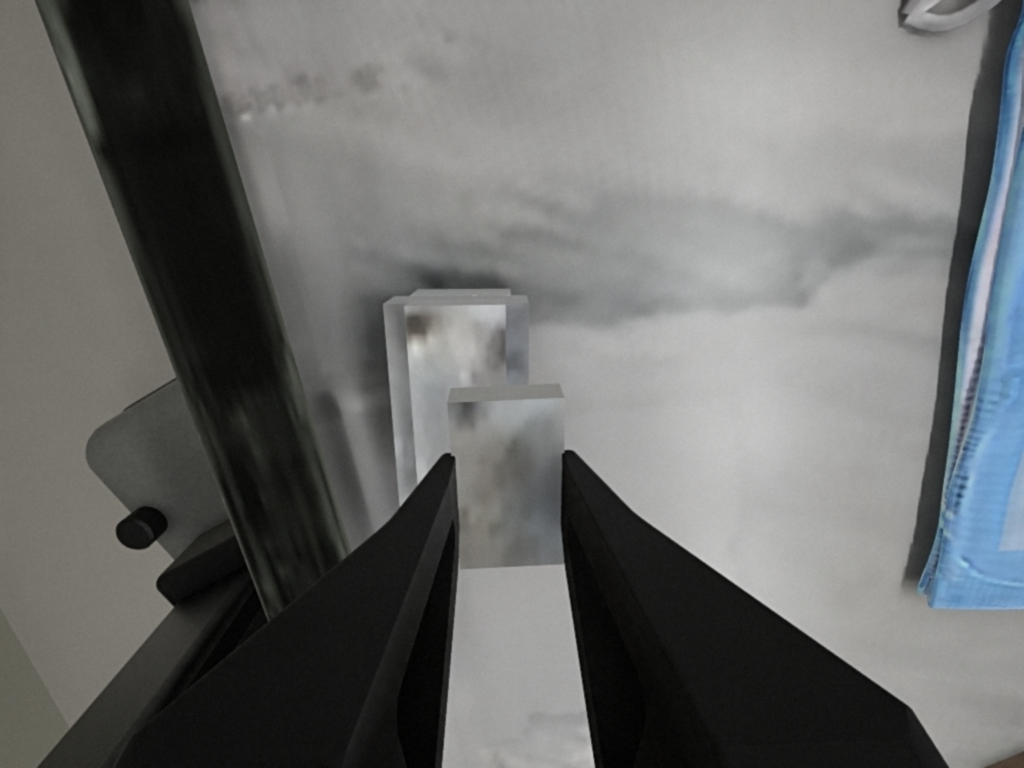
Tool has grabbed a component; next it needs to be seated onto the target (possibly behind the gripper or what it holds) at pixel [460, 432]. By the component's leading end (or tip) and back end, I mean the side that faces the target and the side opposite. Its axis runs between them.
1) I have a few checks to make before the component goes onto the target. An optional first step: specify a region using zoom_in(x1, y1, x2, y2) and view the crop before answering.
zoom_in(220, 150, 790, 720)
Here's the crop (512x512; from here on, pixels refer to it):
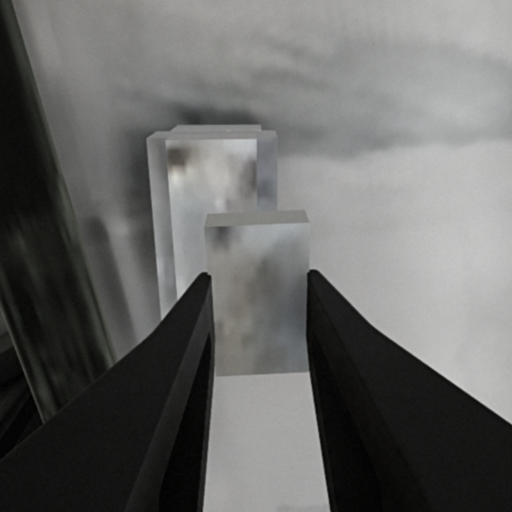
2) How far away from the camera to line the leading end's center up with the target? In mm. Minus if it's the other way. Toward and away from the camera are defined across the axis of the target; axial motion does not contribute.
7
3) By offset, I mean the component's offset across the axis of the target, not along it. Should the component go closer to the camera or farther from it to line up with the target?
Farther
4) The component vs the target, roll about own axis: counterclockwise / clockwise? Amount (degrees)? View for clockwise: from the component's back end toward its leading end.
Counterclockwise, 1°
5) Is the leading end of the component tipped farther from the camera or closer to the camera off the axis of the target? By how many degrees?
Closer, 2°
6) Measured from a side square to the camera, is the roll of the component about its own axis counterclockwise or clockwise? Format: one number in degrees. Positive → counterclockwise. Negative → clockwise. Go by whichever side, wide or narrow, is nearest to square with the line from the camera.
-1
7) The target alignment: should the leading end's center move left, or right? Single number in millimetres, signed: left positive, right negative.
14
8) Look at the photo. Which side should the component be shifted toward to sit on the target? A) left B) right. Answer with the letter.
A
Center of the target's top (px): (216, 254)
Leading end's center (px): (258, 286)
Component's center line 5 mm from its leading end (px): (259, 295)
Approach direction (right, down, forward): [-0.02, -0.31, 0.95]
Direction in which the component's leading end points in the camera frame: [-0.03, -0.33, 0.94]
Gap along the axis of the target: 34 mm
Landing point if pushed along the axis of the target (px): (257, 239)
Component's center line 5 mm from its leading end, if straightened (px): (259, 295)
